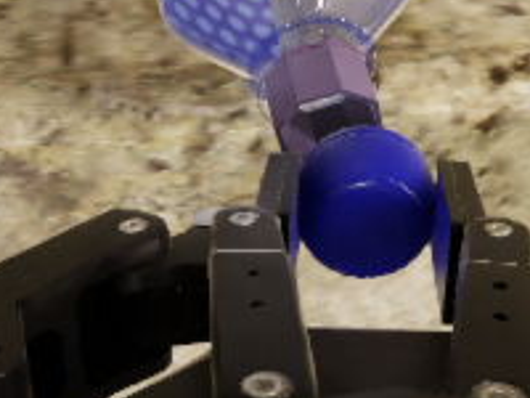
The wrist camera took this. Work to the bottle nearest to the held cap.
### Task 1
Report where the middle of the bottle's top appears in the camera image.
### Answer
(329, 129)
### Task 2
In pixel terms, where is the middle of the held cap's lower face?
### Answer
(365, 181)
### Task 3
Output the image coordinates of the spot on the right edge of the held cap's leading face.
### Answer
(430, 168)
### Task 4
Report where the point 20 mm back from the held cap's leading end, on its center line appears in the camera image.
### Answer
(365, 230)
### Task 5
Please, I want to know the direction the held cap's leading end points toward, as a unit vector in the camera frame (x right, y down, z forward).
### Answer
[0.04, -0.43, 0.90]
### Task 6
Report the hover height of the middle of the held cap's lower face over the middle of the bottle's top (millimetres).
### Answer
10 mm
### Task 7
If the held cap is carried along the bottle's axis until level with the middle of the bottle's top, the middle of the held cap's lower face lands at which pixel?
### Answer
(355, 148)
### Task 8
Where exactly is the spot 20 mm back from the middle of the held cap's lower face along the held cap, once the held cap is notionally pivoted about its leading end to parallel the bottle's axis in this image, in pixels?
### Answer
(386, 252)
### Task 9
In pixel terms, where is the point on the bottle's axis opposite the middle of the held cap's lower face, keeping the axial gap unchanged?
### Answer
(339, 163)
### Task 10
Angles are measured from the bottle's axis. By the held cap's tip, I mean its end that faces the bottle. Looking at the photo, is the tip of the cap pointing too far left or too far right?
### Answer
It's pointing too far right.
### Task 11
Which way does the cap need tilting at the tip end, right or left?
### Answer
Left
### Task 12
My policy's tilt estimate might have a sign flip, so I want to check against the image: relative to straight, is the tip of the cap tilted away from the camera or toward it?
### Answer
The tip is tilted away from the camera.
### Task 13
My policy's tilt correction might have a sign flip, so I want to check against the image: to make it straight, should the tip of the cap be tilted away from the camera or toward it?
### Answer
The tip should be tilted toward the camera.
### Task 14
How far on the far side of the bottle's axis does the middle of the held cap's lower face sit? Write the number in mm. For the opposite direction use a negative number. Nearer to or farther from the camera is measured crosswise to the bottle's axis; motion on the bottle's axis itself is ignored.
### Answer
9
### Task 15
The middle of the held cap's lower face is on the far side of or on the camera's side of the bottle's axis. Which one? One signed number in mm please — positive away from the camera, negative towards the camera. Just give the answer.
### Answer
9
